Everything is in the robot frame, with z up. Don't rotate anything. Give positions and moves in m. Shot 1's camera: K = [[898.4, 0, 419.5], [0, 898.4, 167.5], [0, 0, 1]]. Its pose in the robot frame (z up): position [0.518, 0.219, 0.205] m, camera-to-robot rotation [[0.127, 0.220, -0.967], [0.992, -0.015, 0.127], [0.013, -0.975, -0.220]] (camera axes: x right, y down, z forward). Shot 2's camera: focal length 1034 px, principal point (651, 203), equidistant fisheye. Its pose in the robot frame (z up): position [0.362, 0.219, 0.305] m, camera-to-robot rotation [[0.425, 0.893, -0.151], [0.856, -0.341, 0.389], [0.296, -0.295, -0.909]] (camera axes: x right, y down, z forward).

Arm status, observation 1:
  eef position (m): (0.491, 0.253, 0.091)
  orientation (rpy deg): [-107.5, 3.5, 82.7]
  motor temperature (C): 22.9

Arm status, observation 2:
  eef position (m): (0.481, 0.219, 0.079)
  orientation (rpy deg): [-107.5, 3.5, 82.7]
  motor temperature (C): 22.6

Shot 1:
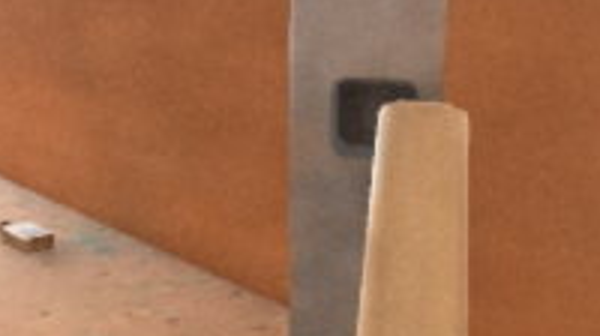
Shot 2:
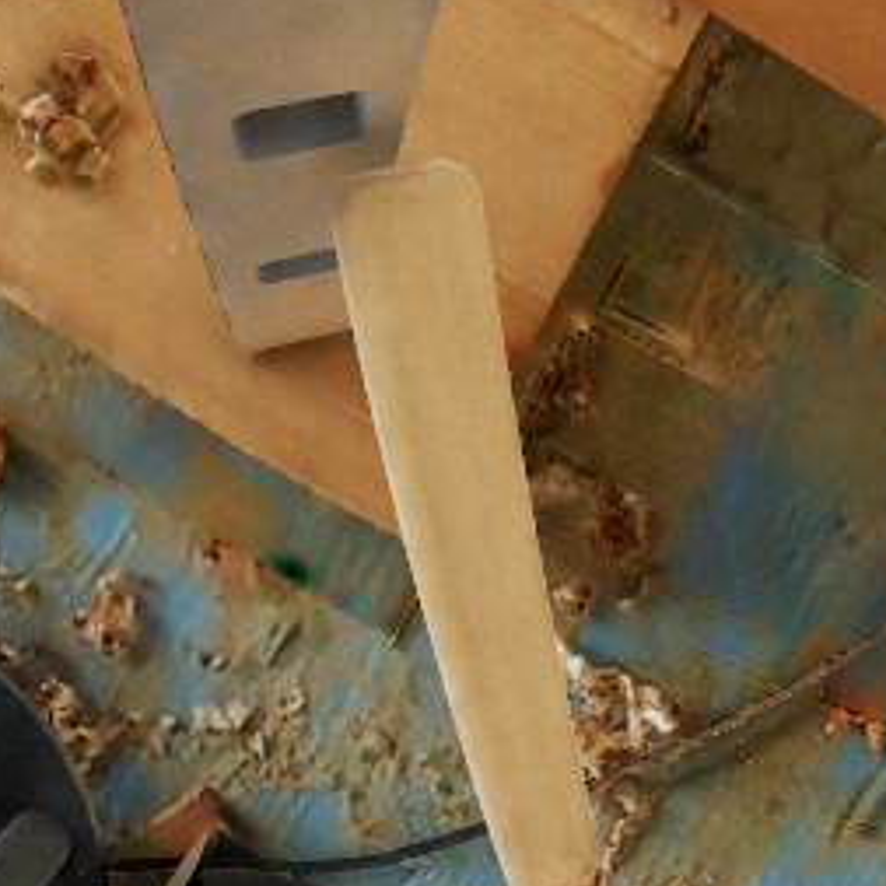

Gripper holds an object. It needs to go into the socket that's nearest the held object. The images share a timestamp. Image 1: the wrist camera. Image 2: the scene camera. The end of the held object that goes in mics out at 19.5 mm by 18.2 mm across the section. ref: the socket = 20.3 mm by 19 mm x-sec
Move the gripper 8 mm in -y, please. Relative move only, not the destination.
(0.000, -0.008, 0.000)
